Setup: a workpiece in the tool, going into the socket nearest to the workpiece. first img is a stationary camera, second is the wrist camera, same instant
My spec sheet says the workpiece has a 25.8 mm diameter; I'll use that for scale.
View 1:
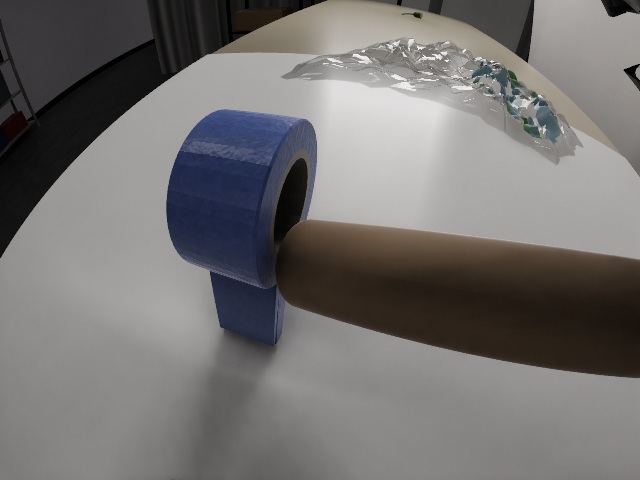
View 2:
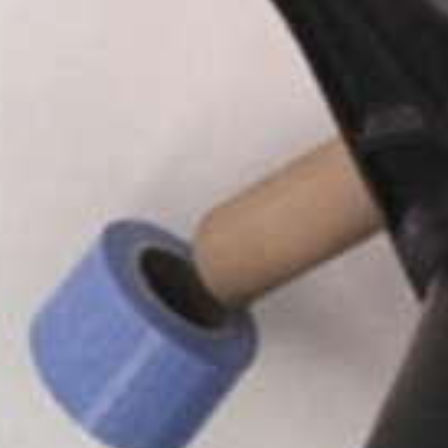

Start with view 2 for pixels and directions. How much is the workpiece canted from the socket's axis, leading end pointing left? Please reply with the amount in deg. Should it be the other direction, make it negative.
18.7

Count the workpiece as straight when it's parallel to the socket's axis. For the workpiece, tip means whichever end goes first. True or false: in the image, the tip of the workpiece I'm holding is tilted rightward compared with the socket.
False

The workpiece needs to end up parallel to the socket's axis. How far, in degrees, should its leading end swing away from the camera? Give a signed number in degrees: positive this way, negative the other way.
-19.7

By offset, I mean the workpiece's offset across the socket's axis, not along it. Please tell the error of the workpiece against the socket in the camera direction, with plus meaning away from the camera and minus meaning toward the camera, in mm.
+15.7 mm

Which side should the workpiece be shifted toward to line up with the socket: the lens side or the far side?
the lens side

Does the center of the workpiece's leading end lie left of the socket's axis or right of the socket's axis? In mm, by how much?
right, 3.4 mm

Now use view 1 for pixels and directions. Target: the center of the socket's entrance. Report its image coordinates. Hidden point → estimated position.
[292, 205]

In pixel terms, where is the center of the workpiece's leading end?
[301, 262]

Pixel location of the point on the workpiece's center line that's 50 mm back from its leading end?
[480, 296]

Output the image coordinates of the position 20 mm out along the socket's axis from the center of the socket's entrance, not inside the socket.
[363, 223]

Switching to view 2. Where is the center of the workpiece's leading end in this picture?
[223, 259]

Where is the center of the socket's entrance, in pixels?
[183, 287]

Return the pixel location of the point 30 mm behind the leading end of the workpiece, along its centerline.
[313, 208]

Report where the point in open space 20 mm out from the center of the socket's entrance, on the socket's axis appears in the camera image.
[238, 219]

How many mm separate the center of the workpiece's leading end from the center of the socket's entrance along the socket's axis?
5.3 mm

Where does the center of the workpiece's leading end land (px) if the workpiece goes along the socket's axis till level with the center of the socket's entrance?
[210, 276]

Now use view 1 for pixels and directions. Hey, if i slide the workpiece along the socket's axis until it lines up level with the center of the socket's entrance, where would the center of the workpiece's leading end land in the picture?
[284, 257]

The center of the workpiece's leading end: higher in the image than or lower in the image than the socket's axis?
lower

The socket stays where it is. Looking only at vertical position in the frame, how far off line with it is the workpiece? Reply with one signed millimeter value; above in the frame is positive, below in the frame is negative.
-15.0 mm
